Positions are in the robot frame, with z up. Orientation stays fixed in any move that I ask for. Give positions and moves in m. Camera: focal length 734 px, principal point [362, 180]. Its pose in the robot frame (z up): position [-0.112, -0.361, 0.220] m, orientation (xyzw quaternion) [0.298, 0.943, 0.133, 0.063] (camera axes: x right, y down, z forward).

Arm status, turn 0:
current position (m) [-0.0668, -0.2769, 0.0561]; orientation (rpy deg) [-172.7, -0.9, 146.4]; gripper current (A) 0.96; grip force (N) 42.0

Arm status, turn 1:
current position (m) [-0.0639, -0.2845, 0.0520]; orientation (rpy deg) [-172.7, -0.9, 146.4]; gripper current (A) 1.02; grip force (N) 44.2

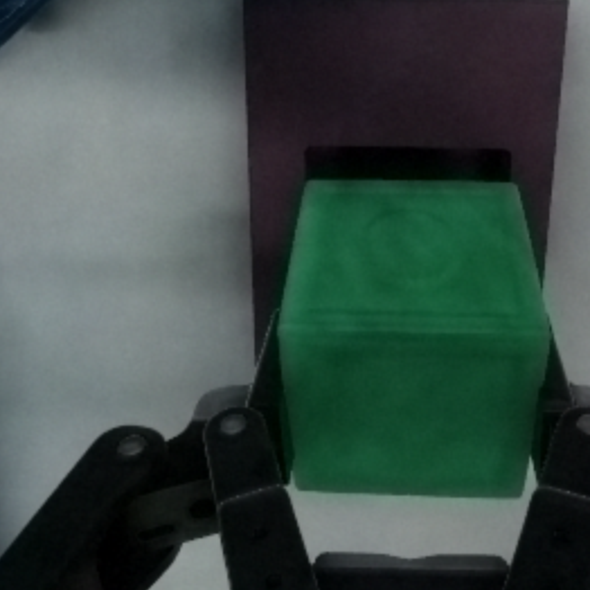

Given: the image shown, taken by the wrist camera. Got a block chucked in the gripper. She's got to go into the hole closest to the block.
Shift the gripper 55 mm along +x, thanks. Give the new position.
[-0.0089, -0.2845, 0.0520]

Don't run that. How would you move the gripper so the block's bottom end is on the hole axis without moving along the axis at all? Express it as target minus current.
[0.0003, -0.0008, 0.0000]

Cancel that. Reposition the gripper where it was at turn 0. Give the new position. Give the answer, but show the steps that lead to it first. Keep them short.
Now at [-0.0639, -0.2845, 0.0520]
Move by [-0.0029, 0.0076, 0.0041]
x: -0.0639 - 0.0029 = -0.0668
y: -0.2845 + 0.0076 = -0.2769
z: 0.0520 + 0.0041 = 0.0561
=> [-0.0668, -0.2769, 0.0561]
